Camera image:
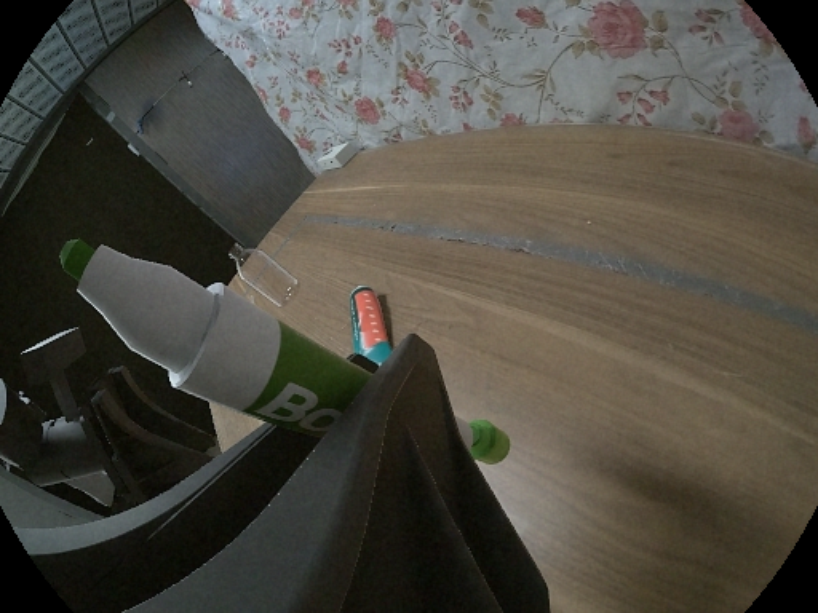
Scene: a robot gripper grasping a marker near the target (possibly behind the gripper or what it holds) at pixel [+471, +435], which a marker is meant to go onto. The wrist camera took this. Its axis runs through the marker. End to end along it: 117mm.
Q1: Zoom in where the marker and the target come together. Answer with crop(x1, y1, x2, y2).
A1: crop(400, 340, 560, 500)
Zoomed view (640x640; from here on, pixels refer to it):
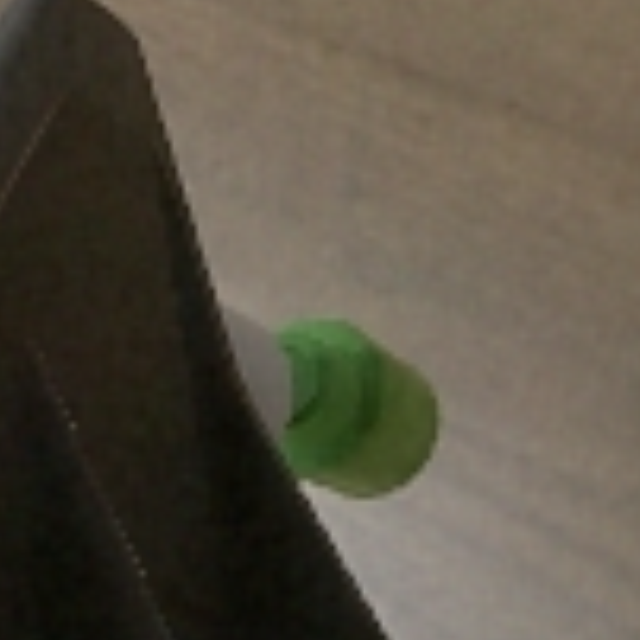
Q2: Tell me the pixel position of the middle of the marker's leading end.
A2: (207, 400)
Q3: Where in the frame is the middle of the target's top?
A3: (285, 382)
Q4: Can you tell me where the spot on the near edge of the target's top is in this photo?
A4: (329, 403)
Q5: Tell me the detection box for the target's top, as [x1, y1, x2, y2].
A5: [236, 330, 335, 434]
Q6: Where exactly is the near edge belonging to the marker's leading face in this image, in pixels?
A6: (284, 439)
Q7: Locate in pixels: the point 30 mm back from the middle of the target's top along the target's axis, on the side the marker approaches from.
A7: (144, 304)
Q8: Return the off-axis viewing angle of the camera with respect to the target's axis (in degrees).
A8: 25 deg
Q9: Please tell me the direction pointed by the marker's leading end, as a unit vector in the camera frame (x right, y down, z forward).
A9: [0.52, 0.48, 0.71]
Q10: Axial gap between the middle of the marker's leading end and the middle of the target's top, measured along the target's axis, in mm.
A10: 11 mm
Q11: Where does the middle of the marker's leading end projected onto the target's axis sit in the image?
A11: (241, 358)
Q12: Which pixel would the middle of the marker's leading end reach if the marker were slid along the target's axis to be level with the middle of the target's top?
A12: (253, 421)
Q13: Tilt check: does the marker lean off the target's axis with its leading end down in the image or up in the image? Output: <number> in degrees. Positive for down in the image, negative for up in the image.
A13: -3
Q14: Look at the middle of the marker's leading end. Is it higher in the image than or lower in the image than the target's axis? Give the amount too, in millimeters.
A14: Lower, 5 mm
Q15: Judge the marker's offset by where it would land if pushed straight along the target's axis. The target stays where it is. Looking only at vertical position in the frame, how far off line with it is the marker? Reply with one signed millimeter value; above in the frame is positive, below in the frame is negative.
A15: -5 mm
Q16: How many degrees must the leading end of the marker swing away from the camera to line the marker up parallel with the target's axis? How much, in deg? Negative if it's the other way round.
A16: -3
